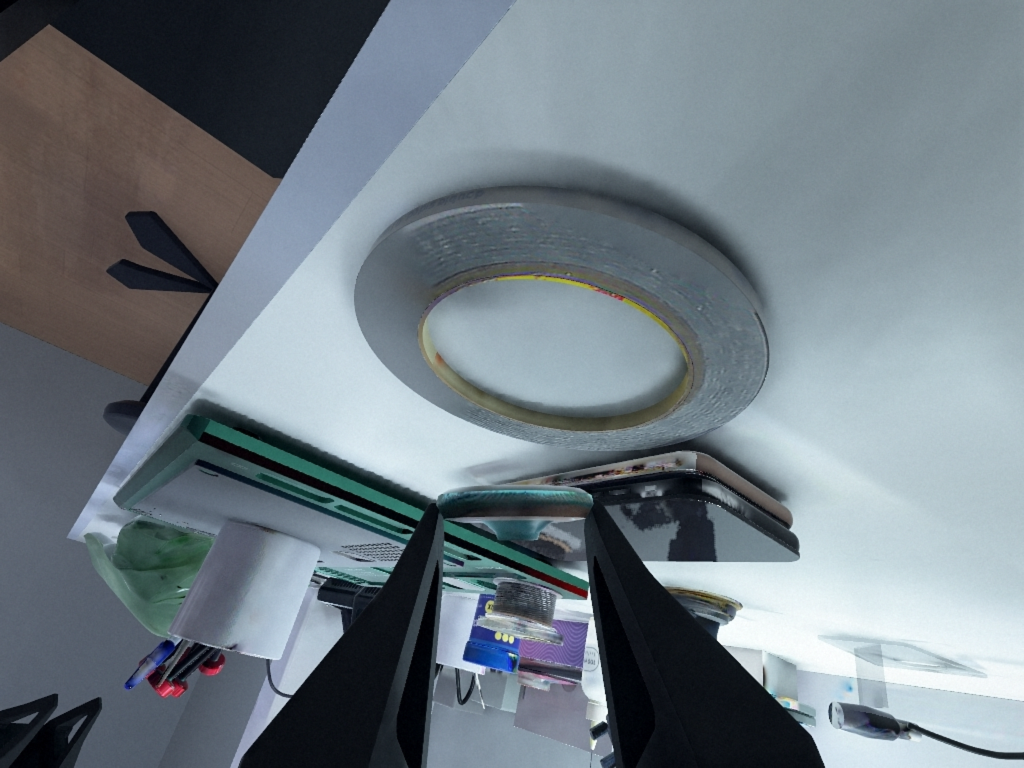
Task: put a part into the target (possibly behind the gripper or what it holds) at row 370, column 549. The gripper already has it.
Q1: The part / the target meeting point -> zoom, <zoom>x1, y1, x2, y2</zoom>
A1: <zoom>280, 70, 810, 600</zoom>
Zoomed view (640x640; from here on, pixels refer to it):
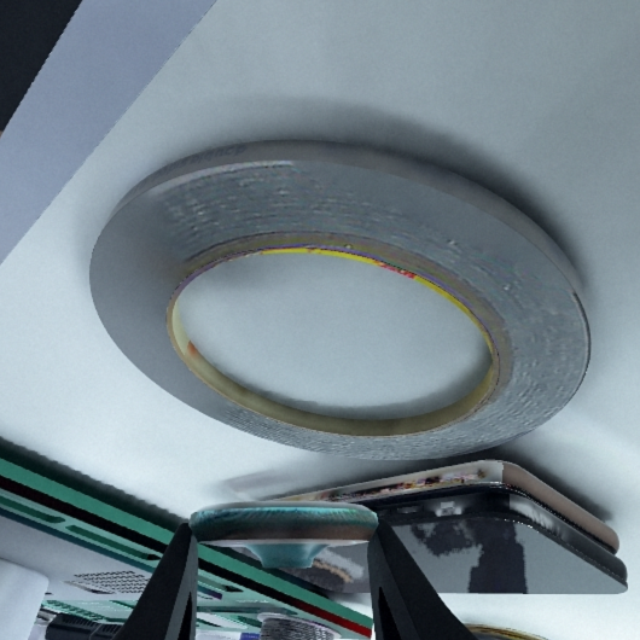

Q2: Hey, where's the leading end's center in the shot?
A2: (283, 506)

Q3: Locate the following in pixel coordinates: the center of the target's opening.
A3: (325, 362)

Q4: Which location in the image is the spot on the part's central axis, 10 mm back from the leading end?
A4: (283, 550)

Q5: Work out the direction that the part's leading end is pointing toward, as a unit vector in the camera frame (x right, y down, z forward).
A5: [-0.01, -0.96, 0.28]

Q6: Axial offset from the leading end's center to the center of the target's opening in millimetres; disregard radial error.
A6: 35.2 mm

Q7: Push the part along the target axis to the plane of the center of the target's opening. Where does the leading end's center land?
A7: (311, 379)

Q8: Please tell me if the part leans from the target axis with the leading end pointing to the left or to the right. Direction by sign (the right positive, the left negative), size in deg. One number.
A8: -13

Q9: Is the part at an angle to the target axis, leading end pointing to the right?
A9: No

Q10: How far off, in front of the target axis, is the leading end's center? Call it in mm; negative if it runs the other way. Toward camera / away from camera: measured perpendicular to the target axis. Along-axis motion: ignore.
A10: -9.6

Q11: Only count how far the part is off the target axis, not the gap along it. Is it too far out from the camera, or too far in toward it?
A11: Too far out from the camera, 9.6 mm.

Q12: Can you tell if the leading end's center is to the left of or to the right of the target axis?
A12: Left

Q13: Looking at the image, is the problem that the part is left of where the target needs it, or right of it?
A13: It's left of it.

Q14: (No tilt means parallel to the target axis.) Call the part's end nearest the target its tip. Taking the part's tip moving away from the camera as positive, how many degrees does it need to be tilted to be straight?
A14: 13°
